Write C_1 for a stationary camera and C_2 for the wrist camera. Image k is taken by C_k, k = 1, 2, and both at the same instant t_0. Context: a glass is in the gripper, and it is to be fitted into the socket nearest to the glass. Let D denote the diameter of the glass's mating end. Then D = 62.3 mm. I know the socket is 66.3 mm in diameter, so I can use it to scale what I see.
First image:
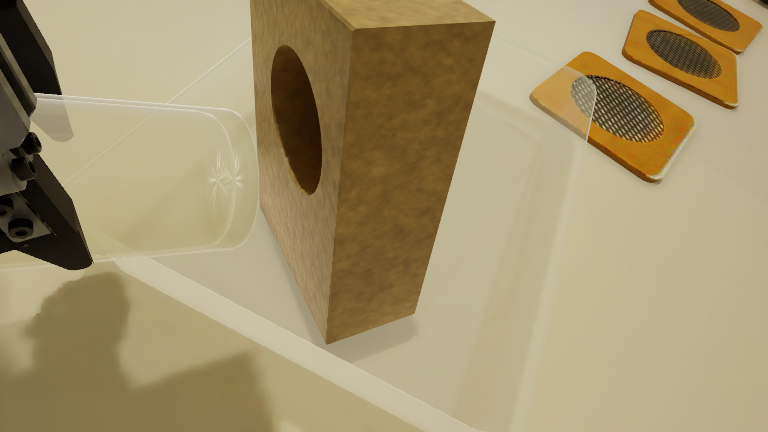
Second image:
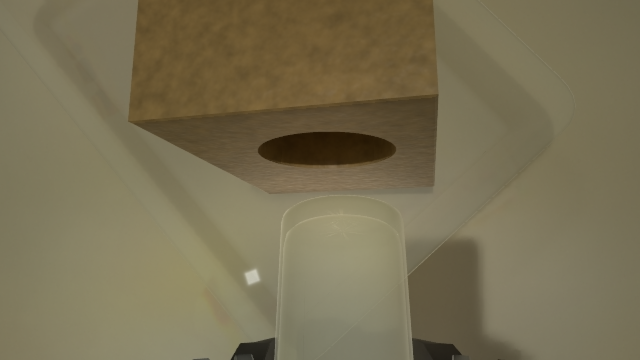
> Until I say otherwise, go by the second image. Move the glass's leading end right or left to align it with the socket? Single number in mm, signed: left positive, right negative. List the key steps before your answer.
Leading end at (341, 216), socket at (326, 152)
Gap along the axis ≈ 28.2 mm
Pushed straight in, it lands at (341, 163)
Its miss has a component of 14.2 px right
Scale that way ≈ 1.97 px/mm
Offset = 14.2 / 1.97 = 7.2 mm
Answer: +7.2
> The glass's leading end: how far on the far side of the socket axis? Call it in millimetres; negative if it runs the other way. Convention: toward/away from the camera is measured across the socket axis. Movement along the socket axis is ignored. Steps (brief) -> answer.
The second image: leading end at (341, 216), socket at (326, 152)
The first image: leading end at (235, 179), socket at (293, 122)
Let g be the gap along the axis, d the offset away from the second image's camera, and s the offset to the right in the second image
s ≈ 7.2 mm
In the second image it looks 33.2 mm out along the axis: 0.96 g + 0.26 d = 33.2
In the first image it looks 21.4 mm across the axis (down is positive): 0.73 d + 0.69 s = 21.4
Solving: g = 28.5 mm, d = 22.5 mm
Answer: +22.5
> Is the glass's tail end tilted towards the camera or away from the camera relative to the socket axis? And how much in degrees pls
Towards, 14 degrees
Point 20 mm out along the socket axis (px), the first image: (249, 129)
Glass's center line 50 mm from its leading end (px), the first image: (109, 180)
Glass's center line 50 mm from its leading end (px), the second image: (342, 315)
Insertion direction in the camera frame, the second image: [0.00, -0.98, 0.21]
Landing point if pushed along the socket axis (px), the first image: (295, 169)
